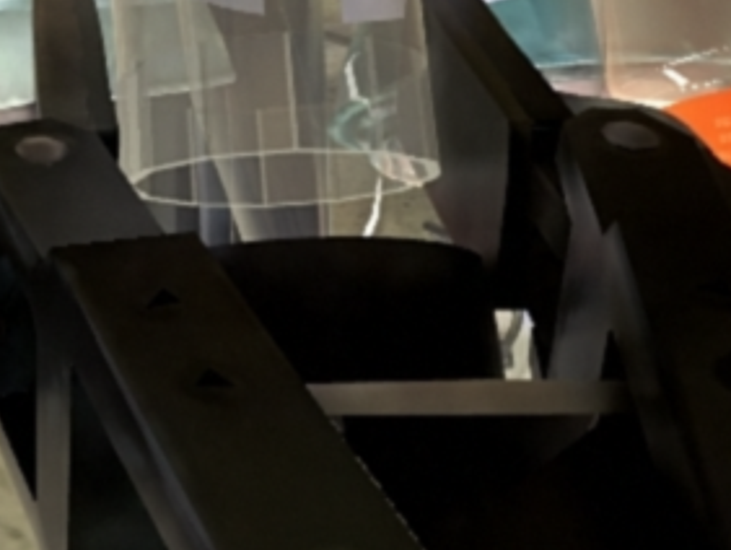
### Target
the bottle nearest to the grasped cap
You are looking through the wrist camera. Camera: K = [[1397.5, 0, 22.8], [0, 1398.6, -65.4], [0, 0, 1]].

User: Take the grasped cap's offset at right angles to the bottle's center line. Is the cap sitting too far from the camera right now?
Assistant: No
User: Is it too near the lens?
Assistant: Yes
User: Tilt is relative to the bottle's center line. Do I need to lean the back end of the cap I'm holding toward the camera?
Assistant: No.
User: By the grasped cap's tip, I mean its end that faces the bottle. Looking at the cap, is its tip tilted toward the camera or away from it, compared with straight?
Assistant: away
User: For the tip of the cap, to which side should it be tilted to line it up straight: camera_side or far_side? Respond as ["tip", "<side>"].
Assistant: ["tip", "camera_side"]
